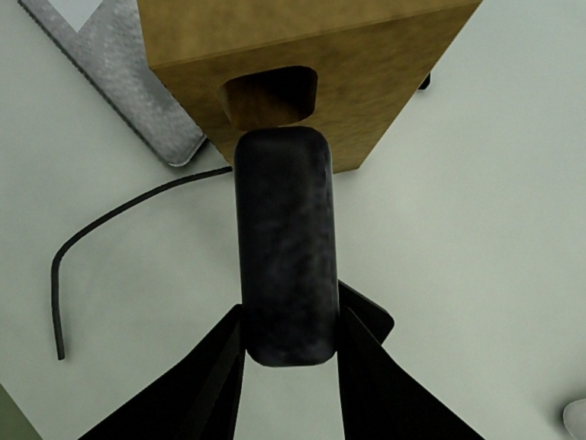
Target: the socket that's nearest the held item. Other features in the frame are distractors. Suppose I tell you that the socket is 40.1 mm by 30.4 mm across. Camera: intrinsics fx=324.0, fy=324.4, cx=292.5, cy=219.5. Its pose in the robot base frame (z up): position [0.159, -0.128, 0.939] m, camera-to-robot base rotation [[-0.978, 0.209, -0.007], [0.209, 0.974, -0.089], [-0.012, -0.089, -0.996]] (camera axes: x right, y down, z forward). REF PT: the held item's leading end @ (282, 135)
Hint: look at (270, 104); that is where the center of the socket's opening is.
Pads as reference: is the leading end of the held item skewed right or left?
Left
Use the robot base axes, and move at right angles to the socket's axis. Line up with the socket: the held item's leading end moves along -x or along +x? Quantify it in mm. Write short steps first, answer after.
Move right ≈ -1.6 mm, along [-1.00, 0.01, 0.02]
Move to the far side ≈ -1.8 mm, along [-0.02, 0.00, -1.00]
x: -1.6 × -1.0 + -1.8 × -0.02 = 1.6 mm
Answer: +x, 1.6 mm
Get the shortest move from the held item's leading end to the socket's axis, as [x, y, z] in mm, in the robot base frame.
[1.7, 0.0, 1.7]
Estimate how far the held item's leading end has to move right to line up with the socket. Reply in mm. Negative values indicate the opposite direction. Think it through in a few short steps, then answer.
Leading end at (282, 135), socket at (270, 104)
Gap along the axis ≈ 10.5 mm
Pushed straight in, it lands at (276, 105)
Its miss has a component of 4.9 px right
Scale that way ≈ 3.01 px/mm
Offset = 4.9 / 3.01 = 1.6 mm
Answer: -1.6
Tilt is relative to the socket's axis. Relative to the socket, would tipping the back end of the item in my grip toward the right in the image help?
Yes
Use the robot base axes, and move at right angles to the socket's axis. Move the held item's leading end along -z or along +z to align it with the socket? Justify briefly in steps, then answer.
Move right ≈ -1.6 mm, along [-1.00, 0.01, 0.02]
Move to the far side ≈ -1.8 mm, along [-0.02, 0.00, -1.00]
z: -1.6 × 0.02 + -1.8 × -1.0 = 1.8 mm
Answer: +z
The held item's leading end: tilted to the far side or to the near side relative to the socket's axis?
Near side
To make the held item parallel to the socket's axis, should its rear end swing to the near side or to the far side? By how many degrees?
Near side, 7 deg
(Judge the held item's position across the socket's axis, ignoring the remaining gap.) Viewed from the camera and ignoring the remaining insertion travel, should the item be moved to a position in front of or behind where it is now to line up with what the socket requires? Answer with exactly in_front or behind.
in_front
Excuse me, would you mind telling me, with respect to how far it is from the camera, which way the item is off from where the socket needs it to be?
Too far from the camera
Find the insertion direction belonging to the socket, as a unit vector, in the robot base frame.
[-0.01, -1.00, 0.00]
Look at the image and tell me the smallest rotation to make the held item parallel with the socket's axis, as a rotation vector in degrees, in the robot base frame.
[7, 0, 9]
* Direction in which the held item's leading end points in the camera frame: [-0.05, -1.00, -0.04]
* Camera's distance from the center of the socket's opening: 11.4 cm
